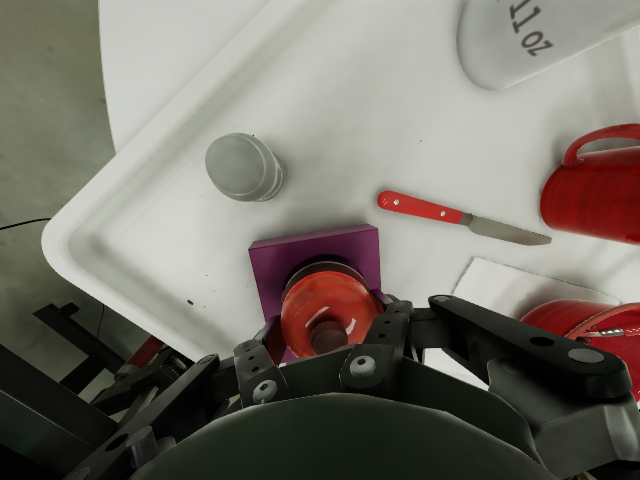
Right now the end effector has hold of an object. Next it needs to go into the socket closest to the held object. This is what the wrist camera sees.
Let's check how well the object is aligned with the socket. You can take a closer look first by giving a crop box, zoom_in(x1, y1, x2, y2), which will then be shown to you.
zoom_in(240, 220, 400, 380)
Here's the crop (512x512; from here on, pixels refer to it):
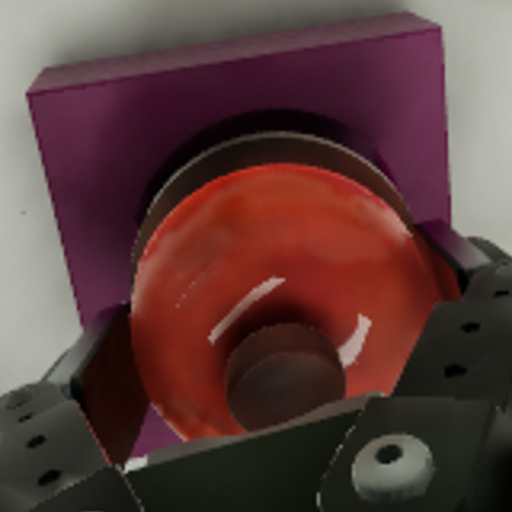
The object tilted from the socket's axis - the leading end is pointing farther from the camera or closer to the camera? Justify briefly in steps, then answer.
Leading end at (278, 272)
30 mm back along its center line: (284, 339)
If it were straight, that would be at (302, 356)
The difference has a component of 19.9 px closer to the camera
At about 4.1 px/mm, that's 19.9 / 4.1 = 4.9 mm
Its back end leans asin(4.9 / 30) = 9° that way, so its leading end points farther from the camera
Final answer: farther
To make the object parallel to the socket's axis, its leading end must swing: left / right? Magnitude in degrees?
5° left
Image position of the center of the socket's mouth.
(272, 238)
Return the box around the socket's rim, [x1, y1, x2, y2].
[132, 108, 403, 355]
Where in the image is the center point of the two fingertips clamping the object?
(279, 288)
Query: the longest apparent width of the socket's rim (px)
274
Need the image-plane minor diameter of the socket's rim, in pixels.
241
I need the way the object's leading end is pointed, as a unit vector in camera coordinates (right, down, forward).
[-0.01, -0.12, 0.99]
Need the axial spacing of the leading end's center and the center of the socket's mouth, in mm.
15.9
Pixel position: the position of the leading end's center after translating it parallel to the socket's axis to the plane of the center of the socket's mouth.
(268, 239)
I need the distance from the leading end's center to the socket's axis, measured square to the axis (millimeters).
1.0
